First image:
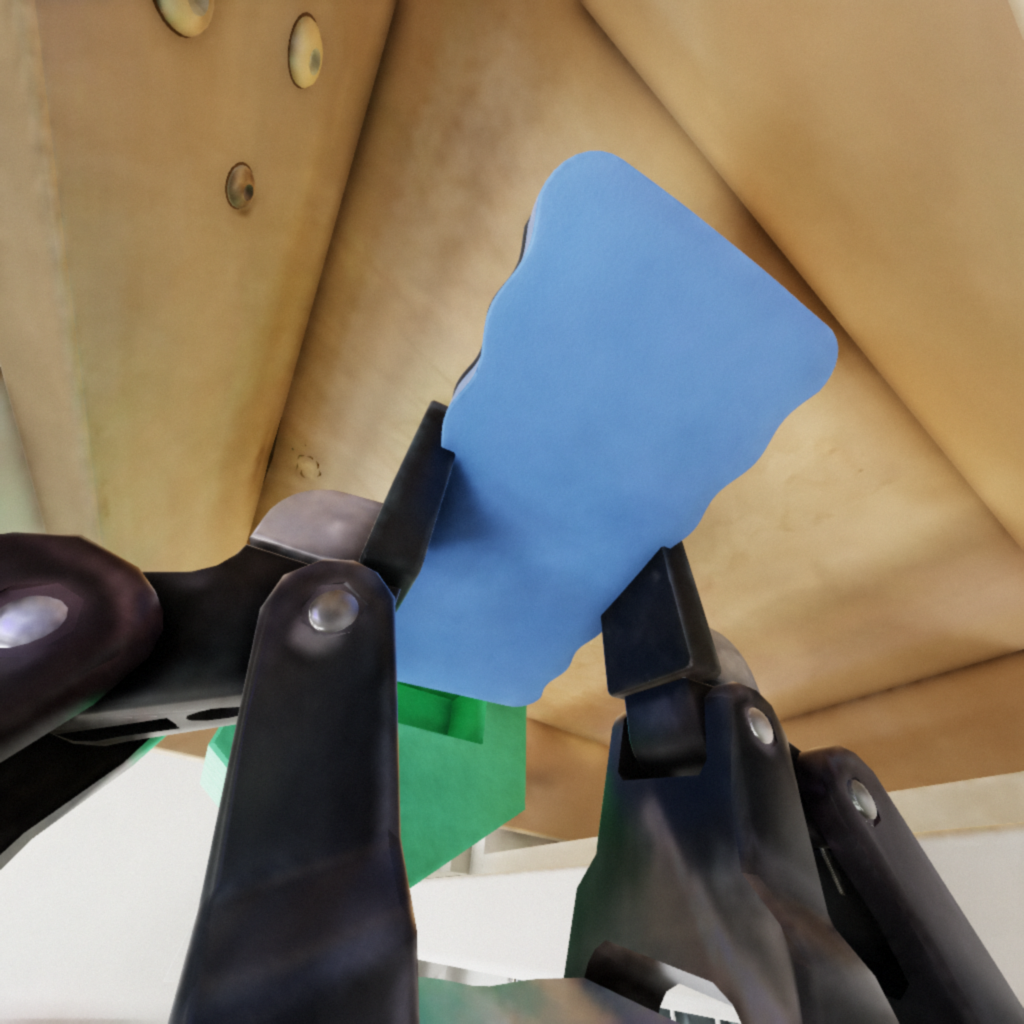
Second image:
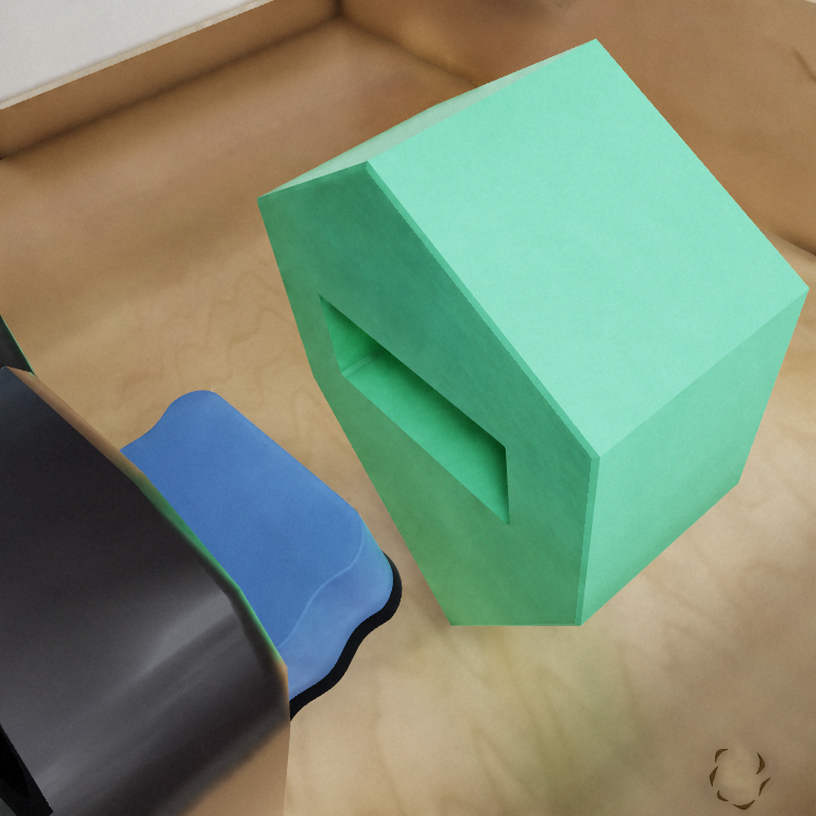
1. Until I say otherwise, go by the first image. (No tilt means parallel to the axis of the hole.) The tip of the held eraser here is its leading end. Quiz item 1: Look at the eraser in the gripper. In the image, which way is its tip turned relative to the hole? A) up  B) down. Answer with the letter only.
B
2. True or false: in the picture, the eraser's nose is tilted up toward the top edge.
False
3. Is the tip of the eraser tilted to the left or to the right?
The tip is tilted to the right.
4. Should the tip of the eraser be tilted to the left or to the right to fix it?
The tip should be tilted to the left.
